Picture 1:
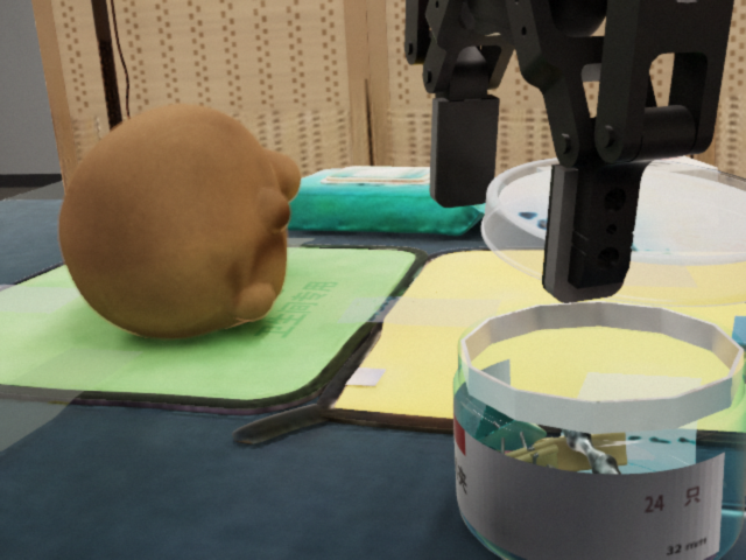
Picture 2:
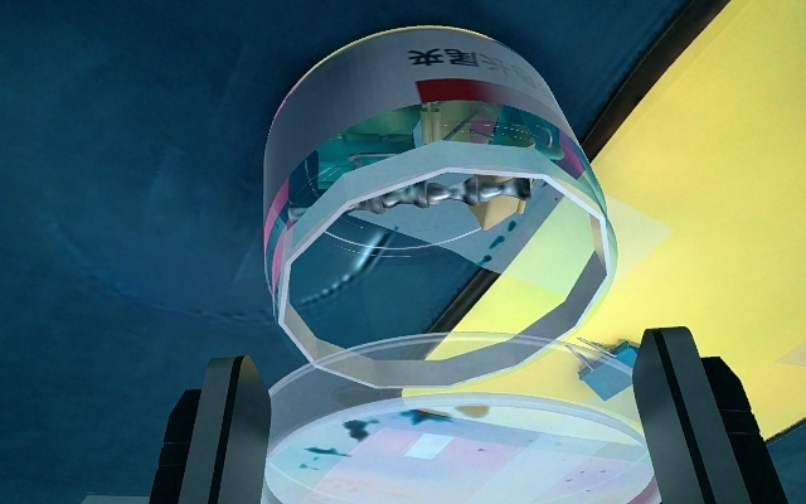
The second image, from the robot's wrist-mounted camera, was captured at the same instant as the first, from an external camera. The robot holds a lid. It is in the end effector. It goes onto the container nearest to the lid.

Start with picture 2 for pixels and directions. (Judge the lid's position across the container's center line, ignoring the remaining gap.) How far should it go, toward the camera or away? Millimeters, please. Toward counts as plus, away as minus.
+10.6 mm

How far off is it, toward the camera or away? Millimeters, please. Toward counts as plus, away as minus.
-10.6 mm

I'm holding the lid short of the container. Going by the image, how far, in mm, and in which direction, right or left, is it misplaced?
7.1 mm, left

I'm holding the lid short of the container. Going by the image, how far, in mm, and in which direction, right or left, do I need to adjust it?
7.1 mm, right

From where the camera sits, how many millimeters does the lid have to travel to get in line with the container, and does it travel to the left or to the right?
7.1 mm, to the right

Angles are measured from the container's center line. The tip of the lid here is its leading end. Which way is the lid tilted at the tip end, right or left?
Right

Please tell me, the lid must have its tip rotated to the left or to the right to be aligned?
To the left.

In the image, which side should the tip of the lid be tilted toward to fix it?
Left
